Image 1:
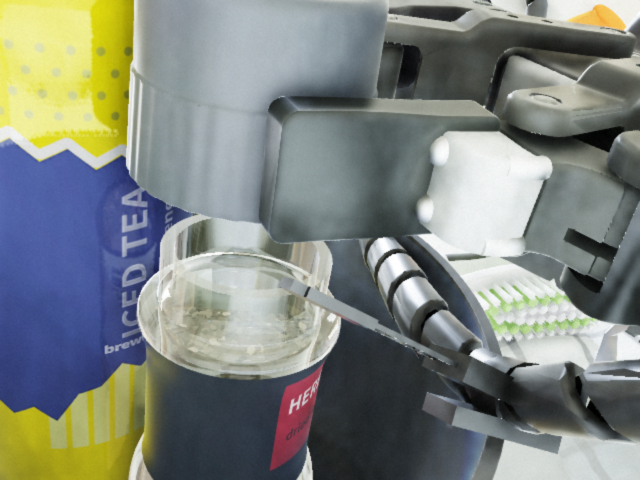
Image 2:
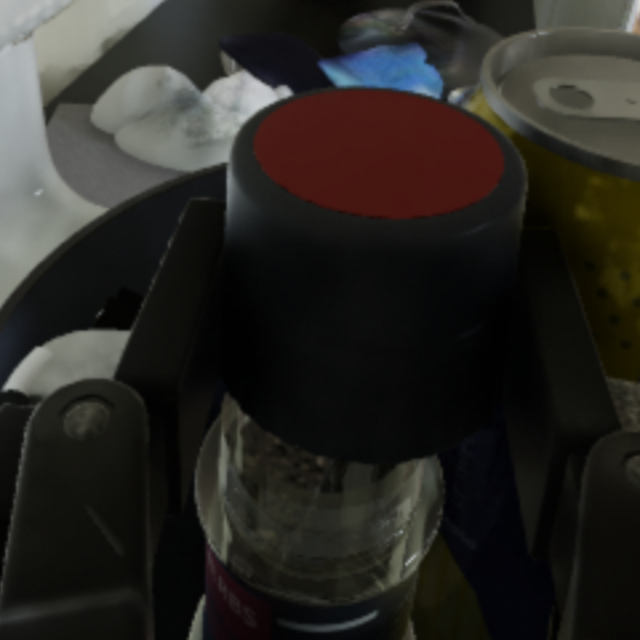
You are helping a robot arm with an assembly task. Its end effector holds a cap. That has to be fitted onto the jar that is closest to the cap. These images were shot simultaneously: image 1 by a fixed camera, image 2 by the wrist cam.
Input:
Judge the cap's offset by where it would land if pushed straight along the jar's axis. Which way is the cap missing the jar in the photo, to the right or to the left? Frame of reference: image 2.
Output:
It's missing it to the right.
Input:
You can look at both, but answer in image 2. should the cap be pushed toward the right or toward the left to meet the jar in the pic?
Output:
toward the left
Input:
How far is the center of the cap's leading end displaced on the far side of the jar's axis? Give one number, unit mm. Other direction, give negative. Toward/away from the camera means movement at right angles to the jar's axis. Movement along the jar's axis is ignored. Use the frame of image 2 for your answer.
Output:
0.0
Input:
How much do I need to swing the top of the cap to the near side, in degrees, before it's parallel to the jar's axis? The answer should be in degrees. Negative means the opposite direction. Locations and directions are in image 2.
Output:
1
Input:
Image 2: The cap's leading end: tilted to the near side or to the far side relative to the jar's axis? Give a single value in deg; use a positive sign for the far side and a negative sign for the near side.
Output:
-1
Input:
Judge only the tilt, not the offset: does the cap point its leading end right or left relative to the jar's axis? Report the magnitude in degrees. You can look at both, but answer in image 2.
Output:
right, 1°
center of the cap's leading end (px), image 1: (249, 166)
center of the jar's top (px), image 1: (248, 248)
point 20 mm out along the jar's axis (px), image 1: (259, 152)
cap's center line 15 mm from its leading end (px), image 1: (256, 88)
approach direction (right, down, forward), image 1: [-0.15, 0.87, 0.47]
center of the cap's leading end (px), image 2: (360, 340)
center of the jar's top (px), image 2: (325, 411)
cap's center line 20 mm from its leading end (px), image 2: (370, 230)
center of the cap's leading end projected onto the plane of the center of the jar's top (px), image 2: (352, 415)
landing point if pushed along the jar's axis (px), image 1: (242, 237)
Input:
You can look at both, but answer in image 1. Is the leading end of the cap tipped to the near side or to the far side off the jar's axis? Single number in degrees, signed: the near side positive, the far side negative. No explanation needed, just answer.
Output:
-1
